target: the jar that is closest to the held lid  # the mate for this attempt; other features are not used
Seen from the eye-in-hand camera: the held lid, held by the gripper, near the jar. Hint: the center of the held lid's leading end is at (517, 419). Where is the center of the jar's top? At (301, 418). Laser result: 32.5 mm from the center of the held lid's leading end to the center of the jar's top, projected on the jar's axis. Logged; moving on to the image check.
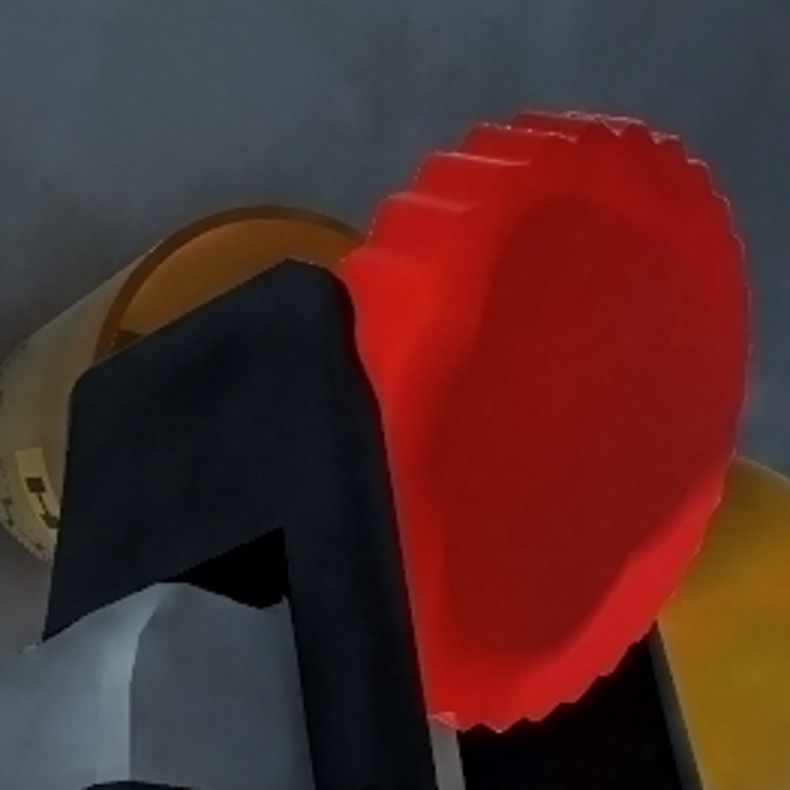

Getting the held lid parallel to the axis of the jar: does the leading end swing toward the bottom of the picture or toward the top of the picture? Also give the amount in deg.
19 degrees down

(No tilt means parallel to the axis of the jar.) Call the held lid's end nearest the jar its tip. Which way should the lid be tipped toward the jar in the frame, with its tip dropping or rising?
dropping

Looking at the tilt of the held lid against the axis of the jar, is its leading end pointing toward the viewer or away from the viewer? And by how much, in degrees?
8 degrees toward

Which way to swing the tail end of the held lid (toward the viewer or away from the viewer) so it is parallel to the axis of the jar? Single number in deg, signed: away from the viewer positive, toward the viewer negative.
-8

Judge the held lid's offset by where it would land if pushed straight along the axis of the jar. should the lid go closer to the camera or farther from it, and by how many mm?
closer to the camera, 2 mm
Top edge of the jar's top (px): (272, 202)
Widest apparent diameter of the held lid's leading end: 606 px
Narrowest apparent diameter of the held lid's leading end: 379 px
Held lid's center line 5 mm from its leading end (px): (563, 434)
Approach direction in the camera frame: [-0.64, 0.04, 0.77]
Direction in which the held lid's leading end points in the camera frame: [-0.74, -0.27, 0.62]
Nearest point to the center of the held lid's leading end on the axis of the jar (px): (500, 390)
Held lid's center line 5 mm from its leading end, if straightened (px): (557, 415)
